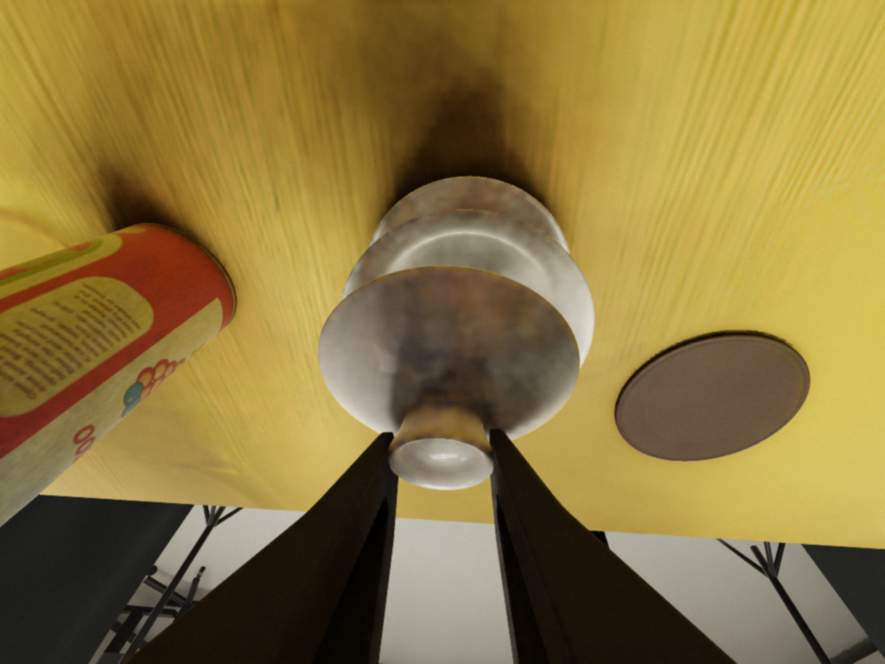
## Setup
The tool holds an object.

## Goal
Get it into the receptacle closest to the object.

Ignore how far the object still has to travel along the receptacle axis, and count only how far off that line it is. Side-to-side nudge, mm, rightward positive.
4.5 mm

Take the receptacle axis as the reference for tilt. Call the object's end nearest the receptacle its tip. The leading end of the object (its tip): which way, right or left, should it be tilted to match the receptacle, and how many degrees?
Right, 2°

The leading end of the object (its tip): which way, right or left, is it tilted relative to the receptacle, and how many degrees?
Left, 2°

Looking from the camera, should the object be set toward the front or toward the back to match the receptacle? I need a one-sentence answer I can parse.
It should be set toward the back.

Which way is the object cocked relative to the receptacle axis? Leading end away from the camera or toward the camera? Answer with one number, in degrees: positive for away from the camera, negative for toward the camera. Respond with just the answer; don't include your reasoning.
-8

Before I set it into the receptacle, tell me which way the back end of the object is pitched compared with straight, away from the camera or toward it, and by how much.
Away from the camera by 8°
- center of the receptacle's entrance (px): (463, 338)
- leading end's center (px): (446, 374)
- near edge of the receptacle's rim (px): (475, 219)
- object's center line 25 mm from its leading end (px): (441, 451)
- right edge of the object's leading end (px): (573, 383)
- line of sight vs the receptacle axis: 34 degrees
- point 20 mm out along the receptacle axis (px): (461, 375)
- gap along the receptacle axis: 22.3 mm
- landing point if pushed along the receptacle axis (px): (451, 333)
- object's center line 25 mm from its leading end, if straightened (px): (438, 443)
